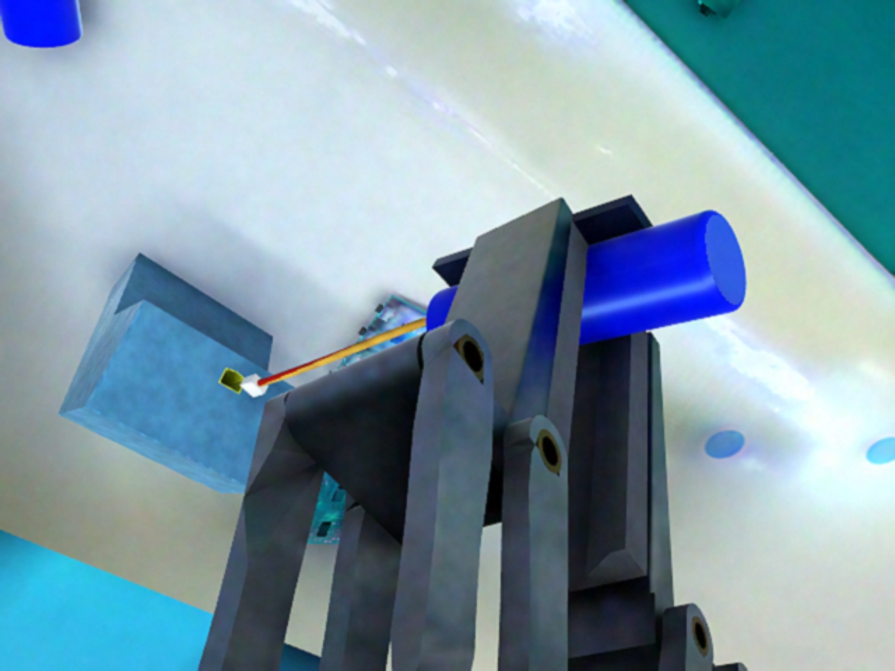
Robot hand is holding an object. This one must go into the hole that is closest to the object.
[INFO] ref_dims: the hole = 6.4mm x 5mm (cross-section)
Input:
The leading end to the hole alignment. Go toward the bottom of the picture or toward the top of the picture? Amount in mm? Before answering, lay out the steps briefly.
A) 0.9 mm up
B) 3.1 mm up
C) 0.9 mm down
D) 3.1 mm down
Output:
Leading end at (248, 386), hole at (232, 379)
Gap along the axis ≈ 5.5 mm
Pushed straight in, it lands at (240, 388)
Its miss has a component of 10.5 px toward the bottom of the picture
Scale that way ≈ 3.38 px/mm
Offset = 10.5 / 3.38 = 3.1 mm
Final answer: B
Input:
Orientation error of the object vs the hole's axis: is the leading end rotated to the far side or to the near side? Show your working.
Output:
If it were straight, the object would be seen about 26° from end-on
It's seen about 37° from end-on
Its tail end leans 37 - 26 = 11° to the far side, so its leading end points to the near side
Final answer: near side
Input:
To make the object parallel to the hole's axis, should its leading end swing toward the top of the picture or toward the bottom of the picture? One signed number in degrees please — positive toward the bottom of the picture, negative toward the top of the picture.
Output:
-1
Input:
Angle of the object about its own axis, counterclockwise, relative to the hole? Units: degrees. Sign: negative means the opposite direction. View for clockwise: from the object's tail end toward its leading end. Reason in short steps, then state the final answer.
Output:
Across its leading end, its midline runs from (242, 380) to (255, 393)
Matched to the hole, that would run from (241, 382) to (256, 391)
So it's rolled about 10° clockwise
Final answer: -10
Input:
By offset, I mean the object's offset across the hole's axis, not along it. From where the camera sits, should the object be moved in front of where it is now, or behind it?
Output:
in front
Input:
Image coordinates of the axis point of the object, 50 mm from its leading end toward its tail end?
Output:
(368, 356)
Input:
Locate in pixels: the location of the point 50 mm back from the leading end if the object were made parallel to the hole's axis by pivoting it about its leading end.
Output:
(337, 366)
